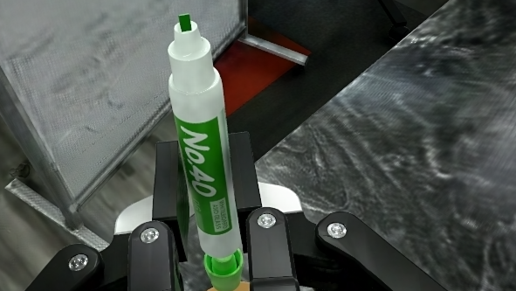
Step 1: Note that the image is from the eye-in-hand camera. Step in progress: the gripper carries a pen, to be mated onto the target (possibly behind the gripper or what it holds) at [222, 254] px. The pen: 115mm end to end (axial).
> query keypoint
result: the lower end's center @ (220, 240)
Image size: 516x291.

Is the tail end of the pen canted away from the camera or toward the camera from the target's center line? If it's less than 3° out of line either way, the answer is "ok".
away
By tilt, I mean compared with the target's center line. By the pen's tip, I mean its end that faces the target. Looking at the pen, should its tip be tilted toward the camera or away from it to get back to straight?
away
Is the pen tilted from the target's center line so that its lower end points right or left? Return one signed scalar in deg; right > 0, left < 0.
+1
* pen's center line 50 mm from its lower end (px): (208, 168)
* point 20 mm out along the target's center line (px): (220, 233)
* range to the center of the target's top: 23.1 cm
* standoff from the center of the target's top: 15.1 mm
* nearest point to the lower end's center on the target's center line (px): (220, 239)
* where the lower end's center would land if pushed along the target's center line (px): (222, 255)
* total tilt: 5°
